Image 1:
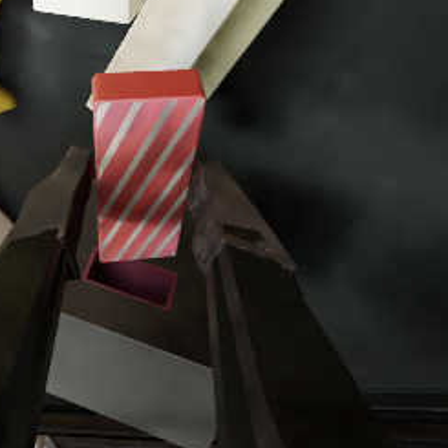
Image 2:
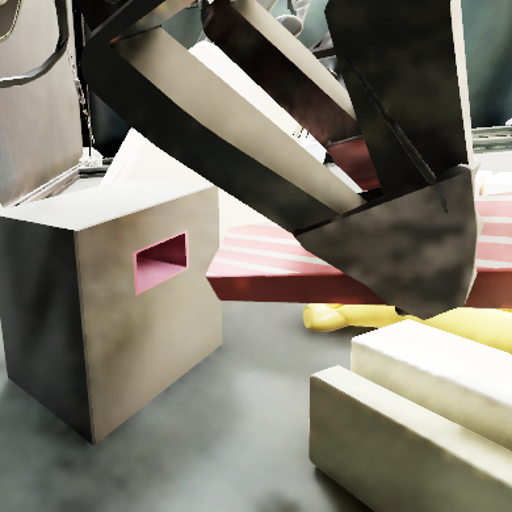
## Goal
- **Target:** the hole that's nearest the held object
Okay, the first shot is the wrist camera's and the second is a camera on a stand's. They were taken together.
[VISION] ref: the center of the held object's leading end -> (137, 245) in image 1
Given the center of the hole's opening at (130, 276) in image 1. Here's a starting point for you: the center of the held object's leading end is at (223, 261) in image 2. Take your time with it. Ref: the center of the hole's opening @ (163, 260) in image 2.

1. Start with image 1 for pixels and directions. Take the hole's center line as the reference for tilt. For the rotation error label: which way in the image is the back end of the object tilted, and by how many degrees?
Left, 3.7°

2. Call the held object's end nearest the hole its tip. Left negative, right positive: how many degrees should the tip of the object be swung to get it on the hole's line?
-3.7°
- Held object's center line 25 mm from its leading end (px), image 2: (323, 256)

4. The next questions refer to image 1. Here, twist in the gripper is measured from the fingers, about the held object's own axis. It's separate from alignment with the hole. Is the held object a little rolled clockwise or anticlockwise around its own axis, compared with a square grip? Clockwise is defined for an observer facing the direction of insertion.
Anticlockwise

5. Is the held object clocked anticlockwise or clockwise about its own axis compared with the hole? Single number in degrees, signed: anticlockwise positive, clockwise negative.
22.7

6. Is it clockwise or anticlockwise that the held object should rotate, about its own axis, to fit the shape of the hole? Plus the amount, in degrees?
Clockwise, 22.7 degrees
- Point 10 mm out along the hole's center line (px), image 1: (134, 257)
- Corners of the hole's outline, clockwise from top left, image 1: (98, 248), (173, 273), (165, 307), (85, 278)

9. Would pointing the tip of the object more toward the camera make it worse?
No

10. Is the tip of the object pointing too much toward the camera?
No

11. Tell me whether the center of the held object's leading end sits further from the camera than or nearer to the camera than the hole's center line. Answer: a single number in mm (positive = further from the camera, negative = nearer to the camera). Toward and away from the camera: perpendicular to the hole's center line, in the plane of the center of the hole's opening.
-4.3
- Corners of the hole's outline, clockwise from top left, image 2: (136, 253), (185, 232), (186, 267), (138, 292)
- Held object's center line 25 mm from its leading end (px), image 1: (139, 205)
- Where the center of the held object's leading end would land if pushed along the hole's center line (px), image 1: (128, 287)
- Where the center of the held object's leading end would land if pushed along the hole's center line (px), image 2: (161, 249)
